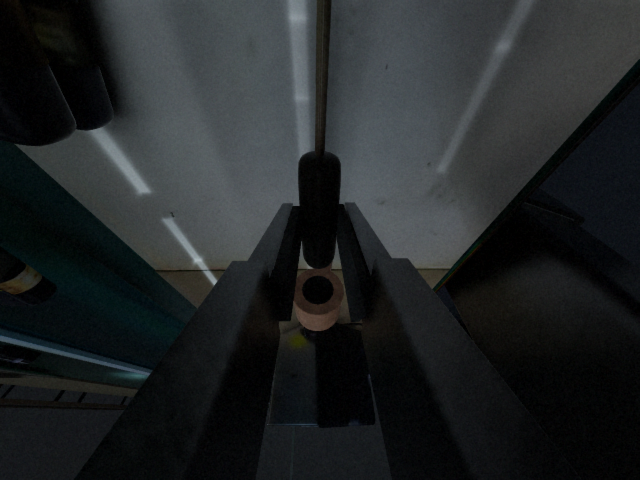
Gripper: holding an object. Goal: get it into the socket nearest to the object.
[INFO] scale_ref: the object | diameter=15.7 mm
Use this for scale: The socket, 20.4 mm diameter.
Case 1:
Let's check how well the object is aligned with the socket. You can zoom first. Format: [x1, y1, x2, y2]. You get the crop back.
[220, 110, 440, 330]
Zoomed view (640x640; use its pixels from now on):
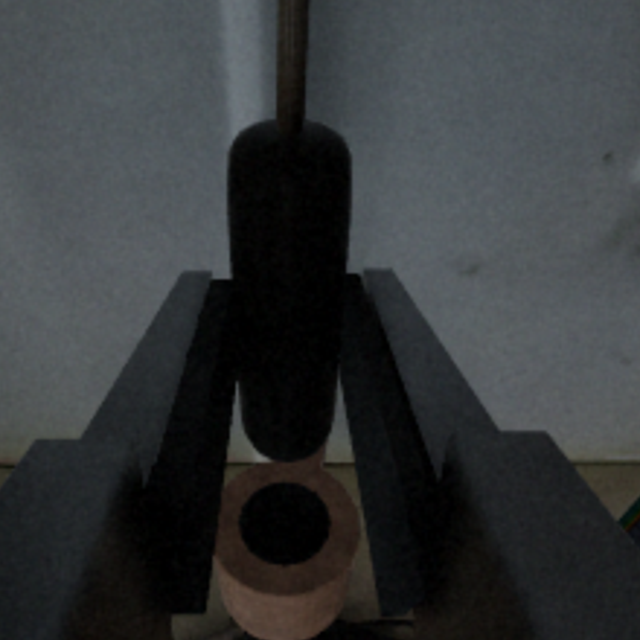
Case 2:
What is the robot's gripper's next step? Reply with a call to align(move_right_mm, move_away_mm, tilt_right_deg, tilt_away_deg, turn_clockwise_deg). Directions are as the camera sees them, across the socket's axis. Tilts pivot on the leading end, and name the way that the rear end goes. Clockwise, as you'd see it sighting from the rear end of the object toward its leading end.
align(-0.4, 6.7, 0, 2, 0)
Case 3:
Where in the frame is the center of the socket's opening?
[284, 521]
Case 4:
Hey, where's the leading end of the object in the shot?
[287, 435]
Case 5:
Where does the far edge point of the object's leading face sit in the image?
[287, 405]
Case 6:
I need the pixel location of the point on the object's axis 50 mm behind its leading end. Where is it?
[289, 166]
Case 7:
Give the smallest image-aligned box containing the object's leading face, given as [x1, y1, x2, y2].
[249, 405, 325, 467]
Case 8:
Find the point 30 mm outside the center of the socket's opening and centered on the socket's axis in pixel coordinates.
[285, 448]
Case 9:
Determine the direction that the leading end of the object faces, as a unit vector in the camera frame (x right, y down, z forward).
[-0.01, 0.66, 0.75]
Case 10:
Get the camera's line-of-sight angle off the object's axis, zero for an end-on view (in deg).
35 deg
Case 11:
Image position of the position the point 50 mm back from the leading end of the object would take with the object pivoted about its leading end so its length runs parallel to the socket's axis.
[290, 159]
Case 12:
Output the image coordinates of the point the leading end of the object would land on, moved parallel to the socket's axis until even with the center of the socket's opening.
[286, 547]
